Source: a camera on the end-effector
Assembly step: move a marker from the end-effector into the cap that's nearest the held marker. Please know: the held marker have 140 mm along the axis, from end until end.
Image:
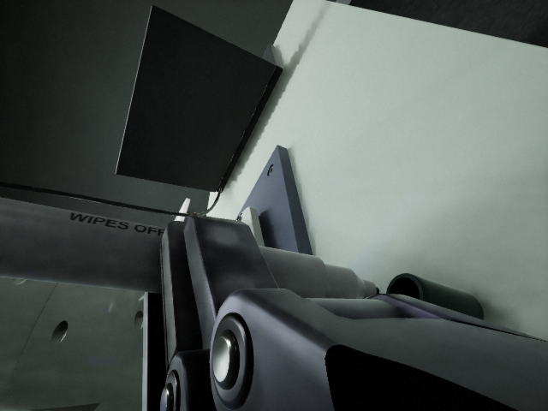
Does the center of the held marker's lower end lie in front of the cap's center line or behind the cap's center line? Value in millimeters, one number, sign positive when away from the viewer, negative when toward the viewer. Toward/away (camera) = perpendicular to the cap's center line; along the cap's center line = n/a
6.0

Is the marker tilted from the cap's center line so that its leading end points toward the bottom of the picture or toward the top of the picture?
Up

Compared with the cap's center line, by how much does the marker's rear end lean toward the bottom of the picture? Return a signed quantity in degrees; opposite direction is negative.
5

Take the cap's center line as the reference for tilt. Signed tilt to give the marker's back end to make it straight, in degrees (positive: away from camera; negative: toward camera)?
+3°

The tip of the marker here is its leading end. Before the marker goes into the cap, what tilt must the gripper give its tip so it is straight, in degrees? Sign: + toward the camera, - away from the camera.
+3°
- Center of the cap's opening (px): (403, 296)
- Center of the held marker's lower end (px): (377, 291)
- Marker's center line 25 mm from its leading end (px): (324, 283)
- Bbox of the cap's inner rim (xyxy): [388, 277, 419, 316]
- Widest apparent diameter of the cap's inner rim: 39 px
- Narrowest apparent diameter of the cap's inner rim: 31 px
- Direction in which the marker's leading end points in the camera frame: [0.89, 0.23, 0.40]
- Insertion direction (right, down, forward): [0.89, 0.31, 0.33]
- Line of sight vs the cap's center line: 43 degrees
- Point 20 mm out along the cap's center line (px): (360, 284)
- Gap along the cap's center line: 6.5 mm
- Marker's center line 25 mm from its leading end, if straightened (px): (323, 276)
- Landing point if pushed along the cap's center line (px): (390, 295)
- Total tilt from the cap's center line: 6 degrees
